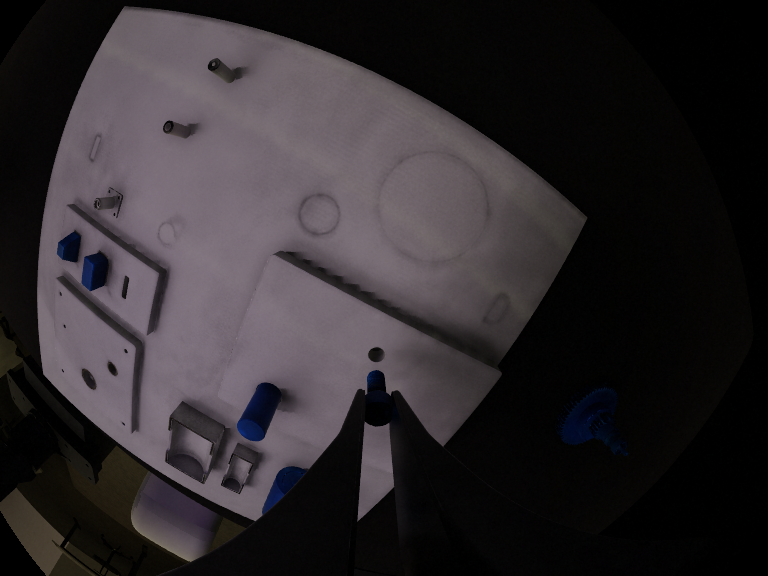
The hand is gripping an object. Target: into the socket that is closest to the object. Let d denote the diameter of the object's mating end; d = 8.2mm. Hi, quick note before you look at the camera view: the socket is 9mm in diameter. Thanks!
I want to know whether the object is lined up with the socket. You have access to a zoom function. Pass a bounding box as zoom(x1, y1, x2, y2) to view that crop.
zoom(320, 330, 430, 440)
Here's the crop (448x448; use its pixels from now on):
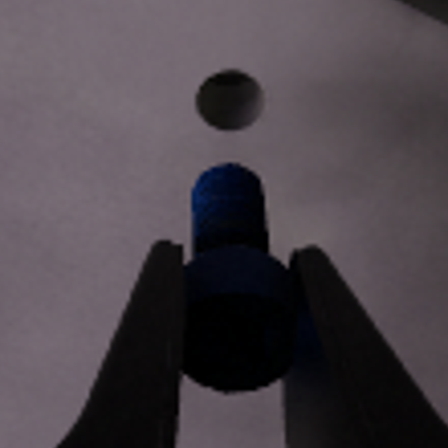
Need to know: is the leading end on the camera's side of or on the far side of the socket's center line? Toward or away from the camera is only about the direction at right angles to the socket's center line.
camera's side
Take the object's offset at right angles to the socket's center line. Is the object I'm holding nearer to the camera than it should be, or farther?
It's nearer than it should be.
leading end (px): (227, 191)
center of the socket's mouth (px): (230, 101)
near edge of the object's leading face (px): (226, 160)
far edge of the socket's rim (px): (231, 131)
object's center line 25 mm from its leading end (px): (233, 323)
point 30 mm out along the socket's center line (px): (234, 224)
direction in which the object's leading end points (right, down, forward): [-0.05, -0.26, 0.97]
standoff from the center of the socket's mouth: 28.2 mm
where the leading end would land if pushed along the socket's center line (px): (225, 80)
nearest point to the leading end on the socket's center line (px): (233, 215)
